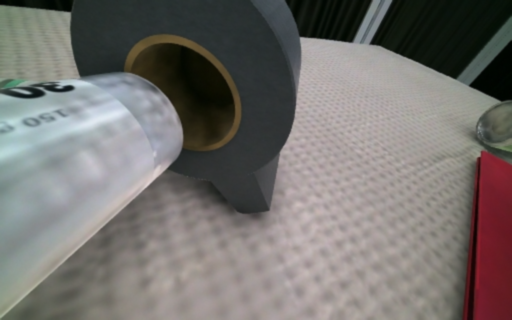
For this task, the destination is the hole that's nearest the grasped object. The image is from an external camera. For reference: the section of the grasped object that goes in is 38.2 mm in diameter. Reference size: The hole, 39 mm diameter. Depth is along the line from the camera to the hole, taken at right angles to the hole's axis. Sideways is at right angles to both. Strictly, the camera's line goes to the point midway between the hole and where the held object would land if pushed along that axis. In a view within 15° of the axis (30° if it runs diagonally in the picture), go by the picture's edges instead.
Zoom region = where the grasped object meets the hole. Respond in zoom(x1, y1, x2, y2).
zoom(0, 0, 300, 300)
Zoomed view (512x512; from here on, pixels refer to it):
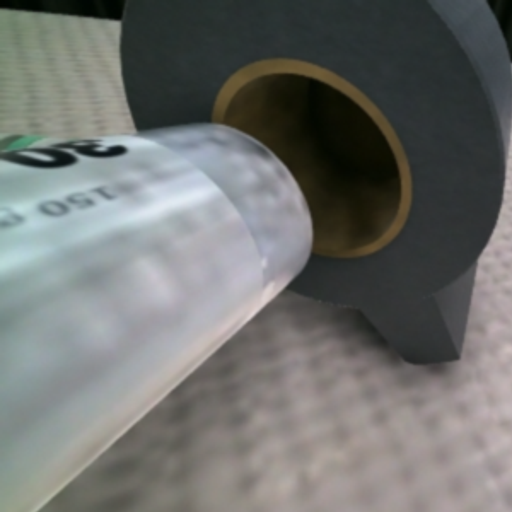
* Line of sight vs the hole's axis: 39 degrees

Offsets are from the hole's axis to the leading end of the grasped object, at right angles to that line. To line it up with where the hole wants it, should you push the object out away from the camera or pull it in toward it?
Pull in

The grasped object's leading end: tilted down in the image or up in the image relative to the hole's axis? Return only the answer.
Down

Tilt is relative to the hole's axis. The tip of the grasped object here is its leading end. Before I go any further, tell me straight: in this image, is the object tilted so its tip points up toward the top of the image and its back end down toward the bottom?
No
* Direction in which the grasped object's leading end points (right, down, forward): [0.24, -0.48, 0.84]
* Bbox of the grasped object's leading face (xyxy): [164, 122, 315, 283]
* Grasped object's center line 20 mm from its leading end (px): (159,250)
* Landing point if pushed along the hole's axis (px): (252,200)
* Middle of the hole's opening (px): (311,176)
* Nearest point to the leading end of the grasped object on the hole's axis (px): (300,187)
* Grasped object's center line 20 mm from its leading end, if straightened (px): (173,268)
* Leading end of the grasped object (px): (239,211)
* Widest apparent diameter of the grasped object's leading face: 184 px
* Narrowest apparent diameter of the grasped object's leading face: 123 px
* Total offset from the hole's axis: 18.2 mm
